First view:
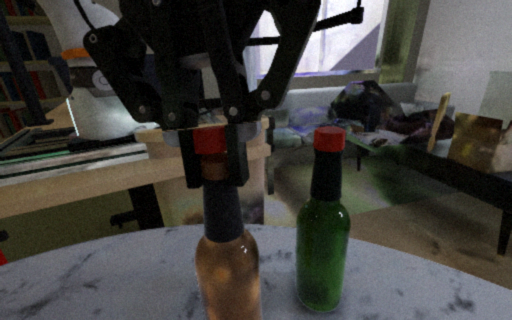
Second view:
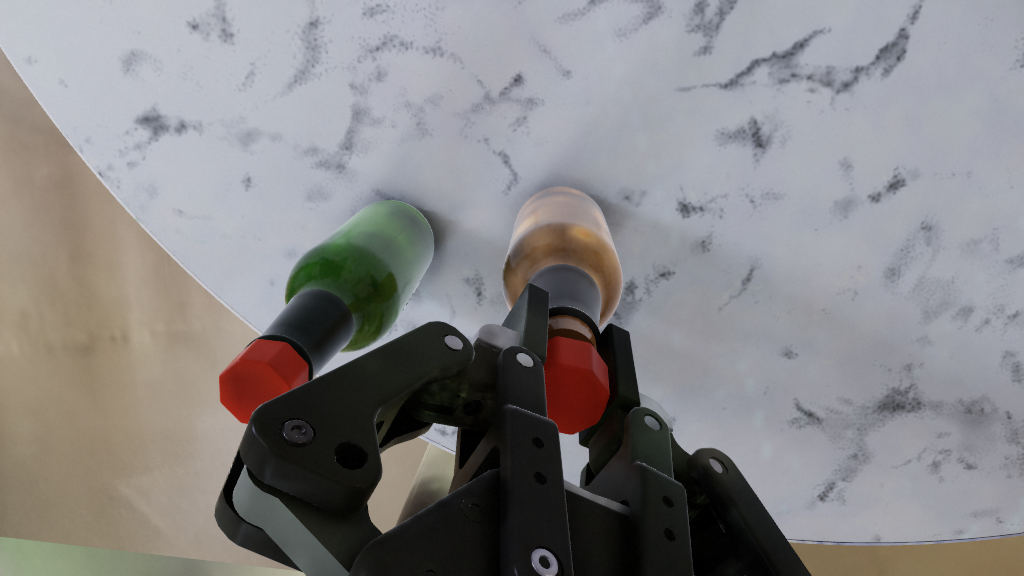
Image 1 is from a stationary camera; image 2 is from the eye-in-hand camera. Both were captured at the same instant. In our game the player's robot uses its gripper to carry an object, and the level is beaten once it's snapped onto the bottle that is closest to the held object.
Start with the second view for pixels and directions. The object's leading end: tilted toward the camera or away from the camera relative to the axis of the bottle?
toward

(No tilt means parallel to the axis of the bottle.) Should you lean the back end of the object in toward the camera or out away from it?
toward
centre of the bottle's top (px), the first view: (216, 157)
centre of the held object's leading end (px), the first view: (214, 149)
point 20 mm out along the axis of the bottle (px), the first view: (212, 126)
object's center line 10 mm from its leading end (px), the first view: (212, 134)
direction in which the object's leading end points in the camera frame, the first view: [0.10, 0.96, 0.25]
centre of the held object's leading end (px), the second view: (564, 372)
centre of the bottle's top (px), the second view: (563, 360)
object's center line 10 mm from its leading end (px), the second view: (565, 393)
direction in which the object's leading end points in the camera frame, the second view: [0.05, -0.45, 0.89]
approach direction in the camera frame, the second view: [0.06, -0.32, 0.95]
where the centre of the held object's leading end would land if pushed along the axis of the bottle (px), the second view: (564, 365)
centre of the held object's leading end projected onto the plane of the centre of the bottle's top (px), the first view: (215, 156)

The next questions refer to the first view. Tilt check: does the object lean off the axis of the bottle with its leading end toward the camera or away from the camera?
toward
